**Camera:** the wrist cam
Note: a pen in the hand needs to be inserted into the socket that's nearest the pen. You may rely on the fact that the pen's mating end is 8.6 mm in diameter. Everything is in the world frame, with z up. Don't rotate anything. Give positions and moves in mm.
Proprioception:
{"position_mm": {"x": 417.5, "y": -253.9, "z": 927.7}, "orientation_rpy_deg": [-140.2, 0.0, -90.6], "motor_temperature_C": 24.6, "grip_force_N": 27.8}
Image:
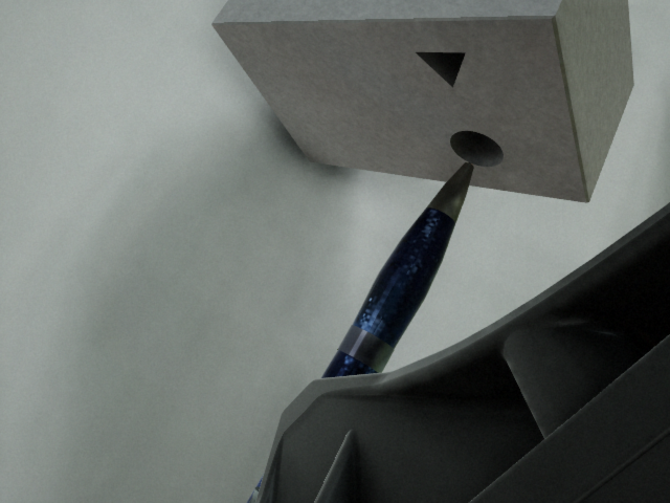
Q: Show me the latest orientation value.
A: [-140.2, 0.0, -90.6]
